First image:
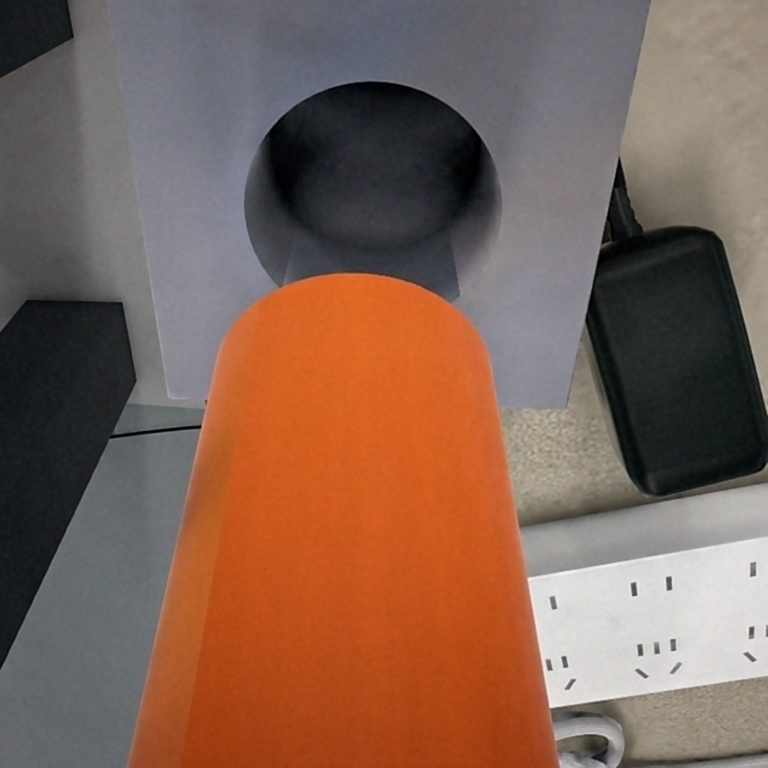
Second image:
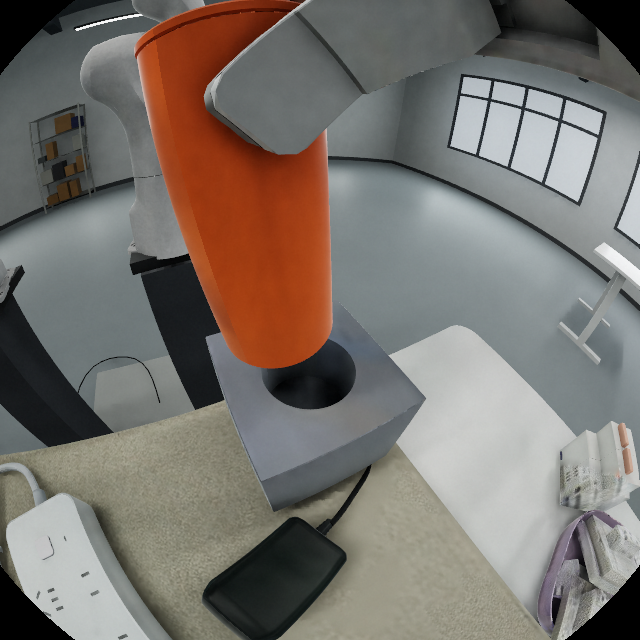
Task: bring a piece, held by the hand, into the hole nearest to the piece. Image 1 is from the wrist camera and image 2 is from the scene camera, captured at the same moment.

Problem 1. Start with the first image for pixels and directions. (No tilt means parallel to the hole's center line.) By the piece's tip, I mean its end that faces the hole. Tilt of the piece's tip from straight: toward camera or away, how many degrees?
Toward, 9°
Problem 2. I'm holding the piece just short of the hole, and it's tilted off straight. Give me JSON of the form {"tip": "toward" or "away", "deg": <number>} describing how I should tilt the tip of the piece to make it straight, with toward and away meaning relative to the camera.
{"tip": "away", "deg": 9}
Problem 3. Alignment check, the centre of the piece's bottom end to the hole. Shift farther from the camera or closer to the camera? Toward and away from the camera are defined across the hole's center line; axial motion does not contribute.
Closer
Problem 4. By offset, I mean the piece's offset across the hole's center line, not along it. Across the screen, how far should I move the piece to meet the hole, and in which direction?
2 mm to the right
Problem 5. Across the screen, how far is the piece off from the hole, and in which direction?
2 mm to the left
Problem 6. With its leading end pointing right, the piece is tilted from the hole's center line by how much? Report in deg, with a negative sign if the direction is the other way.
-1
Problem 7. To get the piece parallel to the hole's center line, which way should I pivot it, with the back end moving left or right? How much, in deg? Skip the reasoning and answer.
1° left
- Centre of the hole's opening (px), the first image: (373, 215)
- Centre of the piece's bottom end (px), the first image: (354, 383)
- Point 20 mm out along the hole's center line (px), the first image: (372, 259)
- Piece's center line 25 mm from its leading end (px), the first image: (351, 503)
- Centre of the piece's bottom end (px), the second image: (277, 323)
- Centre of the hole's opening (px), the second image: (308, 368)
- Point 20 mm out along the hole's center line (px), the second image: (311, 341)
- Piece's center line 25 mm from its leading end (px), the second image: (267, 275)
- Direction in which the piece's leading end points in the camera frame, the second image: [0.05, 0.69, 0.73]
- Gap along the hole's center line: 35 mm
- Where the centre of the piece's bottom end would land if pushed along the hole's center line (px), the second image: (278, 374)
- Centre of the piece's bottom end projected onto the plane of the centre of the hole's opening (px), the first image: (358, 287)
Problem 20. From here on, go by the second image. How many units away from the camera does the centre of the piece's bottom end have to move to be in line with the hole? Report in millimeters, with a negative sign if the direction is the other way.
+5
